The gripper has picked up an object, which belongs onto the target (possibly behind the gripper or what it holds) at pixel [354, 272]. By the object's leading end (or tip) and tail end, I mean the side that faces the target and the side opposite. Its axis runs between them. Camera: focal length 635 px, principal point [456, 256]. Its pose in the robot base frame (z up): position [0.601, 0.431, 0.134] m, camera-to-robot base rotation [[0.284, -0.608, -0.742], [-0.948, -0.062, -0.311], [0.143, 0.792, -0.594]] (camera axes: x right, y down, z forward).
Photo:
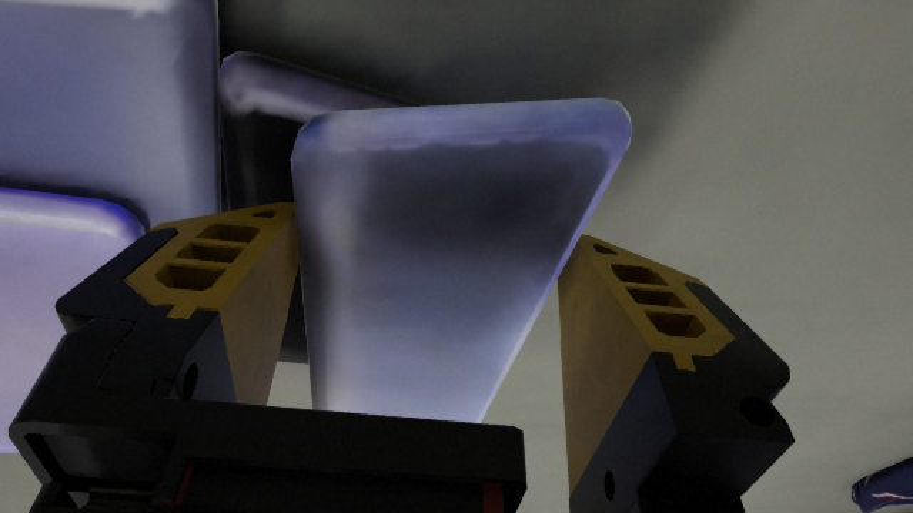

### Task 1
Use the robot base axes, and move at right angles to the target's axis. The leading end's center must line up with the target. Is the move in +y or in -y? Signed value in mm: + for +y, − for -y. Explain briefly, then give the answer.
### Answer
Move right ≈ -16.8 mm, along [0.24, -0.97, 0.00]
Move away from the camera ≈ 3.8 mm, along [-0.97, -0.24, 0.00]
y: -16.8 × -0.97 + 3.8 × -0.24 = 15.4 mm
Final answer: 15.4
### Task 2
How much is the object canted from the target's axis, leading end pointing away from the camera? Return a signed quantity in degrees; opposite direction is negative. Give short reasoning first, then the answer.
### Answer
Leading end at [411, 309]
10 mm back along its center line: [408, 337]
If it were straight, that would be at [414, 337]
The difference has a component of 0.8 px toward the camera
At about 1.68 px/mm, that's 0.8 / 1.68 = 0.5 mm
Its tail end leans asin(0.5 / 10) = 3° that way, so its leading end points away from the camera
Final answer: 3
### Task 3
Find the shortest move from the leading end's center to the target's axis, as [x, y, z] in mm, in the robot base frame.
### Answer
[-7.8, 15.4, 0.0]
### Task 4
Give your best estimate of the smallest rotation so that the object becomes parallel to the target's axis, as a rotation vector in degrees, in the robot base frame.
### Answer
[10, 0, 0]
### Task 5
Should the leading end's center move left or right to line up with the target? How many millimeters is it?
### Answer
left, 16.8 mm
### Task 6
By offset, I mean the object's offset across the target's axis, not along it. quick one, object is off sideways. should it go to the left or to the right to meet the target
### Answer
to the left
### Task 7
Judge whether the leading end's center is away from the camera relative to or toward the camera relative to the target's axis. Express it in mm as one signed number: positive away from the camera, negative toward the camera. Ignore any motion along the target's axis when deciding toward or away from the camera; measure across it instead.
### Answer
-3.8
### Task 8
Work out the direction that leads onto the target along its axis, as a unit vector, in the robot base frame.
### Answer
[0.00, 0.00, -1.00]
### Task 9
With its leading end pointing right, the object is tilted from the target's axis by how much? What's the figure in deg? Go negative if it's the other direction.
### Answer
10
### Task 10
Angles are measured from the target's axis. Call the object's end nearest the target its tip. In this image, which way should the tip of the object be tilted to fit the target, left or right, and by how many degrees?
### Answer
Left, 10 degrees
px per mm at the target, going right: 3.1
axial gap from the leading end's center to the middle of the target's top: 19.0 mm
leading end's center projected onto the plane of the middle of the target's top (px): [405, 261]
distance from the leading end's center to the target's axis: 17.2 mm
